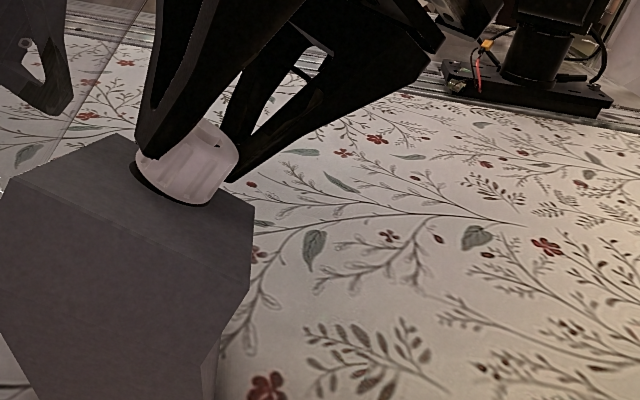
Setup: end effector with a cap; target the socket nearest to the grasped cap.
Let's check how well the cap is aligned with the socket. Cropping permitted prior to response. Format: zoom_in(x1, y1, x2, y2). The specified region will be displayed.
zoom_in(90, 90, 250, 250)
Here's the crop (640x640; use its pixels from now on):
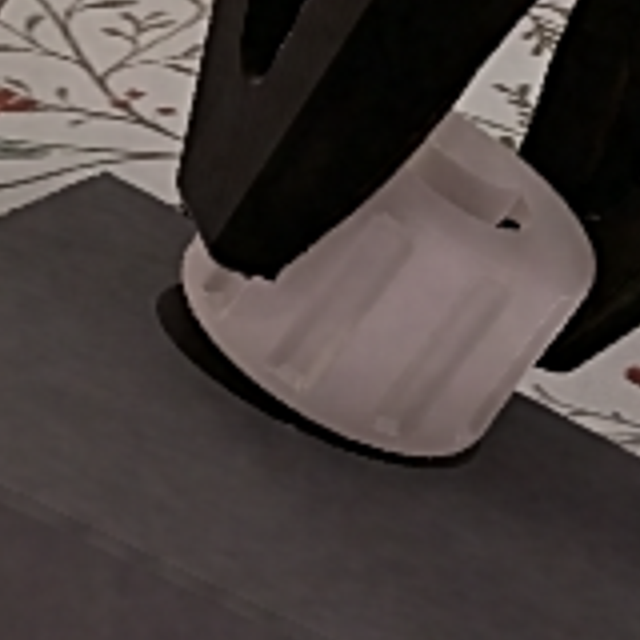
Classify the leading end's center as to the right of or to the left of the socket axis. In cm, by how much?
Left, 0.01 cm
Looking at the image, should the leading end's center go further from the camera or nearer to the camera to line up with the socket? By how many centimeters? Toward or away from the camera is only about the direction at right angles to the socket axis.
Nearer, 0.01 cm
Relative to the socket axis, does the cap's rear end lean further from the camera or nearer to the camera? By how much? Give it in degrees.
Nearer, 8.6°
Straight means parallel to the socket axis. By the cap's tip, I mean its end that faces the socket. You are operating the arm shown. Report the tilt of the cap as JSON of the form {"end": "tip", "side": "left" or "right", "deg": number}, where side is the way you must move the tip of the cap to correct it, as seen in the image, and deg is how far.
{"end": "tip", "side": "right", "deg": 5.9}
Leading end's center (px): [342, 341]
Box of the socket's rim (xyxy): [156, 282, 479, 469]
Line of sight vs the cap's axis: 62.6°
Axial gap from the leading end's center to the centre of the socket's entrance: 0.32 cm
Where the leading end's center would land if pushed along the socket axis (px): [325, 372]
